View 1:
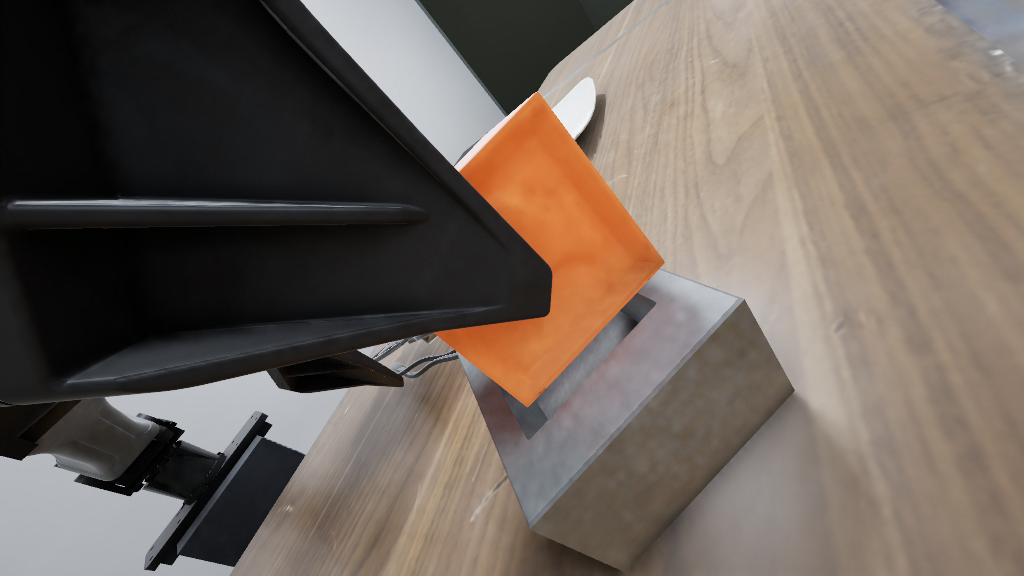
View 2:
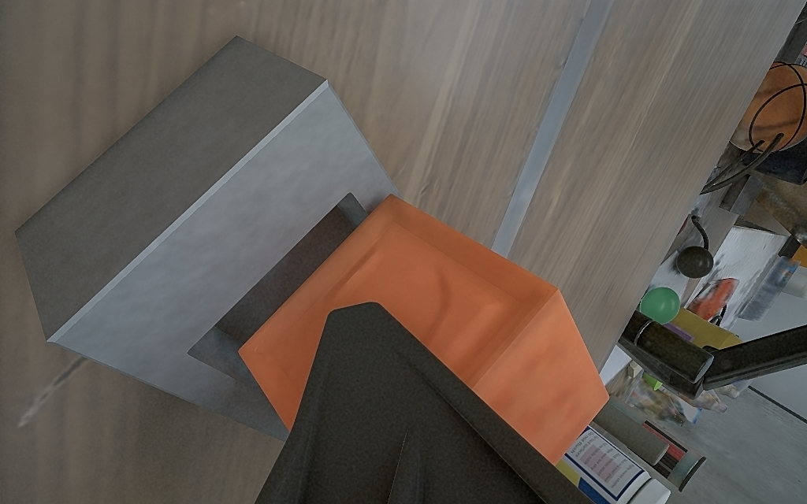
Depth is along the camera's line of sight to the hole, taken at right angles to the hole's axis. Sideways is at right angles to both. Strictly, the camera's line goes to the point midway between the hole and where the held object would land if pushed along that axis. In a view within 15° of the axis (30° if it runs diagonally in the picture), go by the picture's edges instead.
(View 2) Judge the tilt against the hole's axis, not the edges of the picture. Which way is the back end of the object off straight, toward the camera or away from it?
Toward the camera, by 6°.

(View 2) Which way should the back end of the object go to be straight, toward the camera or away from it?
Away from the camera, by 6°.

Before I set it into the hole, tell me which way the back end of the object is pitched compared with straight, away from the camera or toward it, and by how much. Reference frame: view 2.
Toward the camera by 6°

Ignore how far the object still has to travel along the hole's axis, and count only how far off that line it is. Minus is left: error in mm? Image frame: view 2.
8.0 mm

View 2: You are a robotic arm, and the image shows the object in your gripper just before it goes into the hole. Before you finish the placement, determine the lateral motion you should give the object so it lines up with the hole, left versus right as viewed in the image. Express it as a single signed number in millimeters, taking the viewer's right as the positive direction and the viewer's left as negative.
-8.0 mm
